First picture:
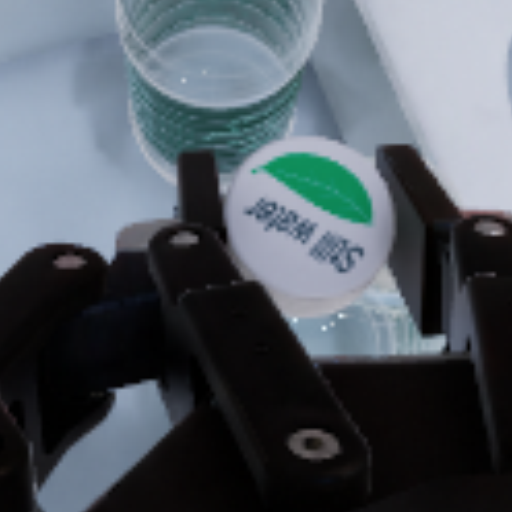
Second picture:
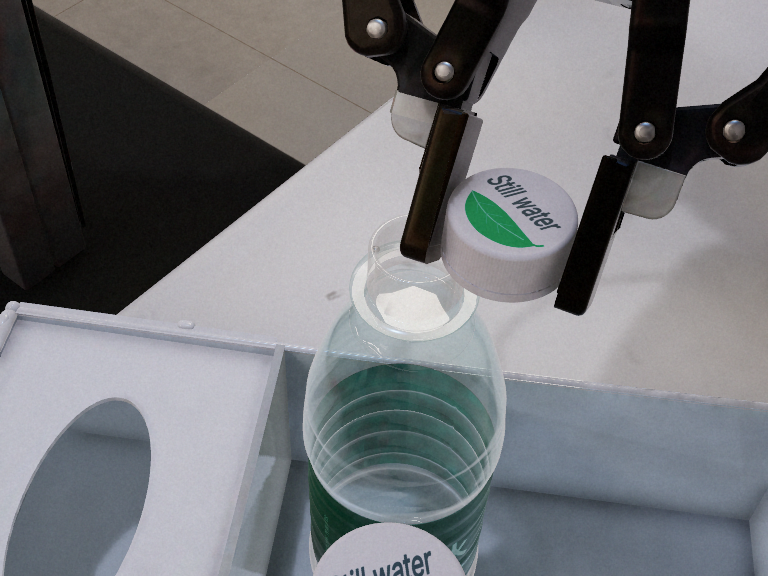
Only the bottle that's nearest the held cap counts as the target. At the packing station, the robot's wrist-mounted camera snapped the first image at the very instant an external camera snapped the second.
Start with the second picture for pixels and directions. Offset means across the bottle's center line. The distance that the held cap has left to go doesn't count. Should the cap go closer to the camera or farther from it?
Farther

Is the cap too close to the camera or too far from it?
Too close

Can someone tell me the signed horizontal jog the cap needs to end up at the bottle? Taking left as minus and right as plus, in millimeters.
-22.2 mm

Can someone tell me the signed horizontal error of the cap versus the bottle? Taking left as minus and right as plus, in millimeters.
+22.2 mm
